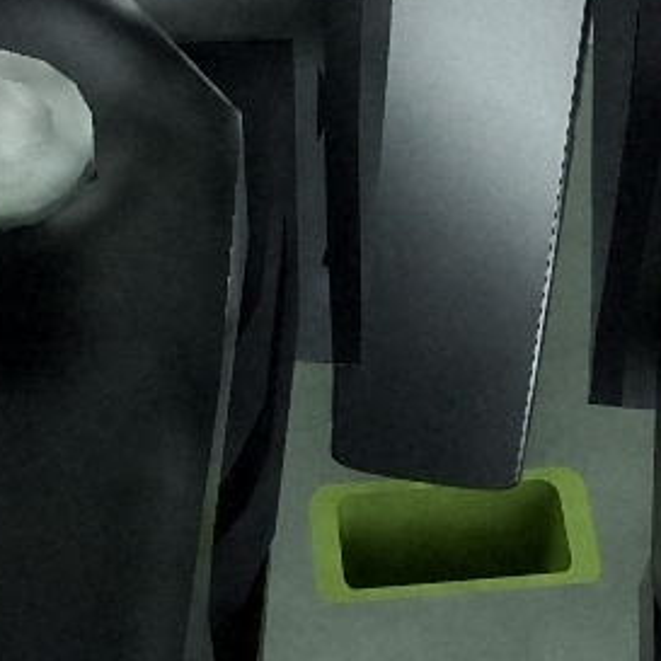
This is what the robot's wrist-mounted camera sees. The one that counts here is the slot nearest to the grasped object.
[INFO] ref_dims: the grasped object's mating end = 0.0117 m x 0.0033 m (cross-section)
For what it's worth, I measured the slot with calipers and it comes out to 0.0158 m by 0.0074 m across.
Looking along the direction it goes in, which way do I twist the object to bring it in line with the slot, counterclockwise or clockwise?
Twist it 14° counterclockwise.
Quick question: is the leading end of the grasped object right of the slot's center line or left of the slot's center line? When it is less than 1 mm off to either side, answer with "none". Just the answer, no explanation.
Left
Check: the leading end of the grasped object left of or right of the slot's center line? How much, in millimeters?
Left, 2 mm
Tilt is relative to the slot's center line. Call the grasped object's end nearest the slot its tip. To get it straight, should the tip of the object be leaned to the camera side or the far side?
Lean it 4° to the far side.
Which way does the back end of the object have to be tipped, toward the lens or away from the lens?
Toward the lens
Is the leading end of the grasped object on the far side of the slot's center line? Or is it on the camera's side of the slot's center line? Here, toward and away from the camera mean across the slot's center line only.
Camera's side
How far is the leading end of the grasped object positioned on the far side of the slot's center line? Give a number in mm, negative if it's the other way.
-9
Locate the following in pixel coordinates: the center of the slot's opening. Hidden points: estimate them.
(452, 533)
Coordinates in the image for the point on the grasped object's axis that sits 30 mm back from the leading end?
(460, 94)
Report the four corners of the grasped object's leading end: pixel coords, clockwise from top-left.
(336, 426), (524, 454), (519, 497), (327, 468)
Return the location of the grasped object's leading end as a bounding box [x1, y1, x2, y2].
[327, 426, 524, 497]
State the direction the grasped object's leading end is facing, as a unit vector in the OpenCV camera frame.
[-0.03, 0.76, 0.65]
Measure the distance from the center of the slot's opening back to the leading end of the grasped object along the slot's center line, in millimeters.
24 mm
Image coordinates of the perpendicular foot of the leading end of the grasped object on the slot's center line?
(469, 331)
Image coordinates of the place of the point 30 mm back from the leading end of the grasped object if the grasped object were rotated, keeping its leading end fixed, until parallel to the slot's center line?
(448, 124)
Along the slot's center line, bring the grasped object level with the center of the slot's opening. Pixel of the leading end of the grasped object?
(414, 656)
